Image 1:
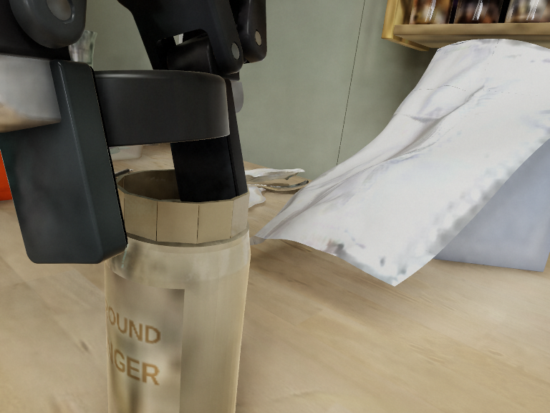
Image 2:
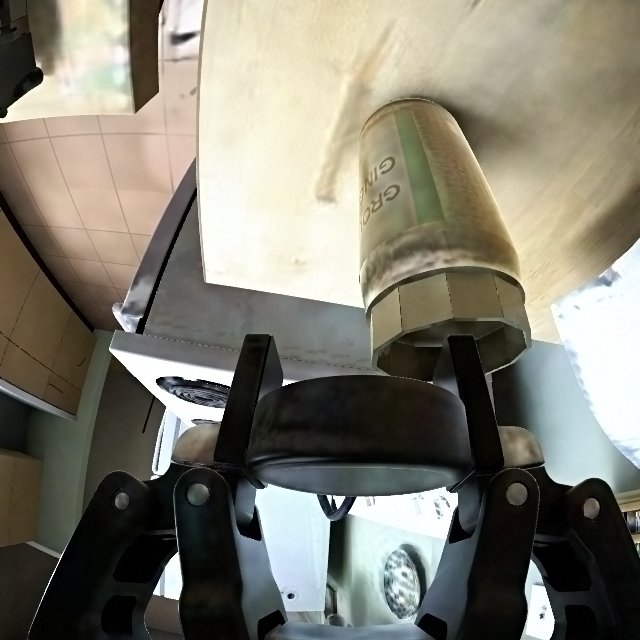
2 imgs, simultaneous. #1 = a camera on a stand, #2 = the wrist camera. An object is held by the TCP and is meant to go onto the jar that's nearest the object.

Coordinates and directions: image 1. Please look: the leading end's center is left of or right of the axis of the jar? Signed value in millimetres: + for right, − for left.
-13.7

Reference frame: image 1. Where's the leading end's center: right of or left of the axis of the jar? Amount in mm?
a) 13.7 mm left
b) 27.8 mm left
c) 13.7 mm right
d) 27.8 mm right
a

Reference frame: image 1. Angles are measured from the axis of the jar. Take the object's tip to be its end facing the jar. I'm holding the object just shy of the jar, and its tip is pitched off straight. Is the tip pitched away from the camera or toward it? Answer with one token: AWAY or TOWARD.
TOWARD

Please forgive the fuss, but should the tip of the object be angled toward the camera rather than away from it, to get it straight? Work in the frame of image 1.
No

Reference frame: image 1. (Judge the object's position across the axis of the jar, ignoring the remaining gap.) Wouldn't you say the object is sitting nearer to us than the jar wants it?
Yes

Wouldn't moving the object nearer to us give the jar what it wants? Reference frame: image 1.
No
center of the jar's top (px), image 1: (184, 184)
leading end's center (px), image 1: (135, 141)
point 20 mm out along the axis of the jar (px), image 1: (187, 121)
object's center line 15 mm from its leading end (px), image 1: (127, 81)
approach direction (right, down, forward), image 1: [-0.11, 0.95, 0.28]
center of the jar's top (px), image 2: (452, 358)
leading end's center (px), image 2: (359, 421)
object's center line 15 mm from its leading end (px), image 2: (358, 483)
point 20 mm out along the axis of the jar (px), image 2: (459, 436)
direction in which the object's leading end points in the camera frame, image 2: [0.07, -0.77, 0.63]
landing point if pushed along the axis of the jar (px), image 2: (360, 359)
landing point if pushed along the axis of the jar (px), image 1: (135, 199)

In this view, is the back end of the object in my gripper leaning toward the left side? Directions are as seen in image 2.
No
